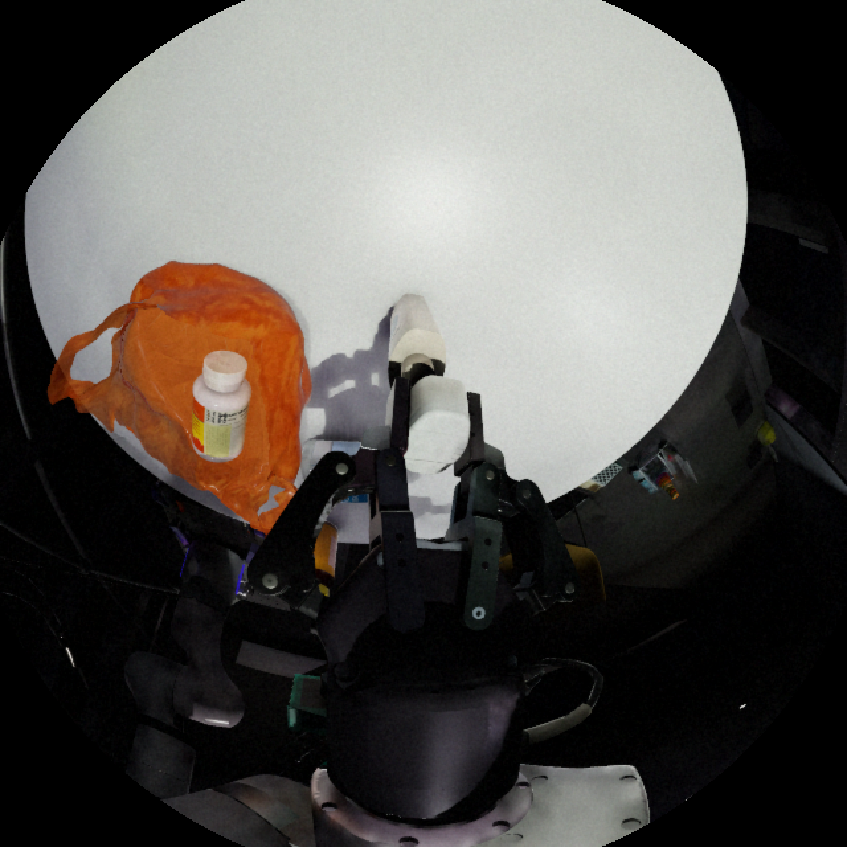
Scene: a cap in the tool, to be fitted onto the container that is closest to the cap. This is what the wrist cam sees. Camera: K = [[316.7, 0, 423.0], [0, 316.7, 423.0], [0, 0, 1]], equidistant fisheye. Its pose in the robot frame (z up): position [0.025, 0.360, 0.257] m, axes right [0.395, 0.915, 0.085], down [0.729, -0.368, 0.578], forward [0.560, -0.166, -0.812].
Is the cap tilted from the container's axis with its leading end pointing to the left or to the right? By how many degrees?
right, 5°

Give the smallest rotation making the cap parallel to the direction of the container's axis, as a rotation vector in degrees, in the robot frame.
[-8, -11, 0]

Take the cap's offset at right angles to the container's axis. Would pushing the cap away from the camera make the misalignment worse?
Yes

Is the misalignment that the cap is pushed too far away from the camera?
Yes

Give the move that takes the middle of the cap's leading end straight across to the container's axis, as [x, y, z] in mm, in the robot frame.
[-11.0, -1.1, 0.0]

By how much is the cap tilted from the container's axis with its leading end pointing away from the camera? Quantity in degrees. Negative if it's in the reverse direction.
-12

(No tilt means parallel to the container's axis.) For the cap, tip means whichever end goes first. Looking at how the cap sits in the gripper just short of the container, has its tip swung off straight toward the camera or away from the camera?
Its tip has swung 12° toward the camera.
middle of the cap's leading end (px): [432, 411]
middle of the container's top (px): [418, 378]
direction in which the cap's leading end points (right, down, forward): [-0.02, -0.75, 0.66]
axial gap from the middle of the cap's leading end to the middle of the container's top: 17.7 mm
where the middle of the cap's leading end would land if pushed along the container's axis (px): [428, 393]
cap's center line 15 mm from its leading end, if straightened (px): [435, 429]
